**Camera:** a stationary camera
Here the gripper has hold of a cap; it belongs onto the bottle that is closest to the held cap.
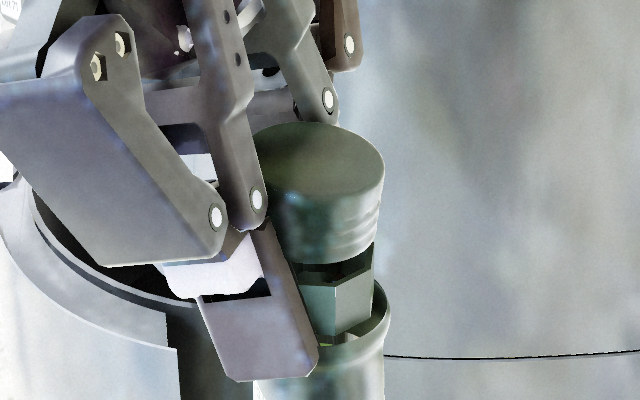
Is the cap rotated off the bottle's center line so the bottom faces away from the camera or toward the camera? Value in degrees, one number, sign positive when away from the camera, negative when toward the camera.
-2
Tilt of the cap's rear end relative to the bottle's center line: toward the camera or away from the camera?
Away
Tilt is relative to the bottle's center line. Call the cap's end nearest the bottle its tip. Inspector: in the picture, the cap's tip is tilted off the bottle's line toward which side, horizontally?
Left
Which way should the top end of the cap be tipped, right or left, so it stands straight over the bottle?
It should be tipped left.
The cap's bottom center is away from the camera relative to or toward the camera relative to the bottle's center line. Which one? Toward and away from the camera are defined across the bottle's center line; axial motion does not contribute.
Away
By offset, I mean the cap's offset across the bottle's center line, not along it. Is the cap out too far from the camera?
Yes
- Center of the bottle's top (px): x=317, y=252
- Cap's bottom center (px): x=305, y=223
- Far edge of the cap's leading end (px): x=305, y=184
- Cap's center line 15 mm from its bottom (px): x=312, y=165
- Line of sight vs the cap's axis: 56°
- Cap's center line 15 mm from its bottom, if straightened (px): x=304, y=166
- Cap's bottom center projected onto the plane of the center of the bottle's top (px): x=305, y=242
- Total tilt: 7°
